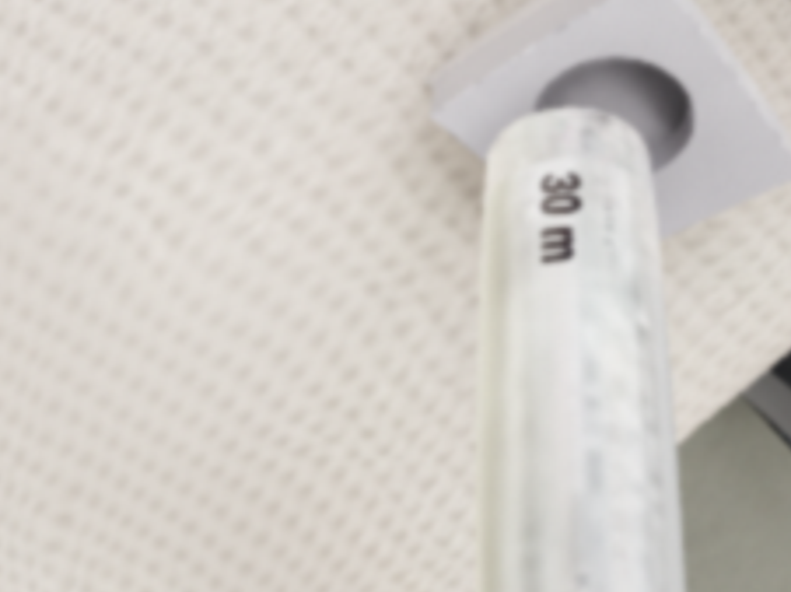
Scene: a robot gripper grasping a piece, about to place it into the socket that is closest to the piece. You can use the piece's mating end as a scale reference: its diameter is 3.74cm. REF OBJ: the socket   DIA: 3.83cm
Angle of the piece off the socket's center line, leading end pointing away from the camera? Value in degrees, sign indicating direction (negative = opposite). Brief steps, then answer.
If it were straight, the piece would be seen about 33° from end-on
It's seen about 45° from end-on
Its tail end leans 45 - 33 = 12° further from the camera, so its leading end points nearer to the camera
=> -12
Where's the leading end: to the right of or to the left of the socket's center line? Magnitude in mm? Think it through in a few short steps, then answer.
Leading end at (568, 158), socket at (613, 122)
Gap along the axis ≈ 10.5 mm
Pushed straight in, it lands at (566, 136)
Its miss has a component of 47.6 px to the left
Scale that way ≈ 4.24 px/mm
Offset = 47.6 / 4.24 = 11.2 mm
=> 11.2 mm left
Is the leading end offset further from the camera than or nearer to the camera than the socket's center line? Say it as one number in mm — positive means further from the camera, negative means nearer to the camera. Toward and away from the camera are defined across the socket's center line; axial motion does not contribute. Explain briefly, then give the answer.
Leading end at (568, 158), socket at (613, 122)
Gap along the axis ≈ 10.5 mm
Pushed straight in, it lands at (566, 136)
Its miss has a component of 11.0 px further from the camera
Scale that way ≈ 3.22 px/mm
Offset = 11.0 / 3.22 = 3.4 mm
=> 3.4
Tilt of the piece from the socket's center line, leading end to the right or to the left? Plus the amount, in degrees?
2° right
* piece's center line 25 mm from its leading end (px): (570, 234)
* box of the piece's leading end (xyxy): [487, 104, 648, 206]
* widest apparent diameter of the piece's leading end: 160 px
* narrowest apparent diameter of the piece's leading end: 101 px
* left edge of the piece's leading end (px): (488, 166)
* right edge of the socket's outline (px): (694, 119)
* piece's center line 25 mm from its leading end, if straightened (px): (571, 218)
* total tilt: 12°
